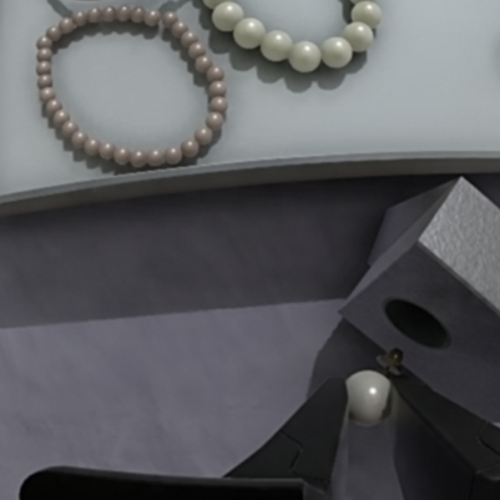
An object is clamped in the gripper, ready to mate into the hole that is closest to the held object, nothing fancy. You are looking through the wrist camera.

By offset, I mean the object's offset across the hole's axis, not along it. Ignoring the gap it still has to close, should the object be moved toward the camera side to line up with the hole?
Yes
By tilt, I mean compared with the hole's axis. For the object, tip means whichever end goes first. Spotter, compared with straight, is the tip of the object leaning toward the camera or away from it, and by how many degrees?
Toward the camera, 6.8°
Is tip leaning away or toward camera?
toward
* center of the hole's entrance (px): (415, 324)
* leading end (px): (399, 349)
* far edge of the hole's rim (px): (407, 336)
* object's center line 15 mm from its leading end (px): (365, 401)
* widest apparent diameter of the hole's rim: 72 px
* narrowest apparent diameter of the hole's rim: 31 px
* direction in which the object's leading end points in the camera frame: [0.58, -0.78, 0.22]
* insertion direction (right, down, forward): [0.59, -0.73, 0.33]
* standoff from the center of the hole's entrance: 5 mm
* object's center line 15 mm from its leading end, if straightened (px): (365, 400)
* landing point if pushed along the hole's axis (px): (410, 333)
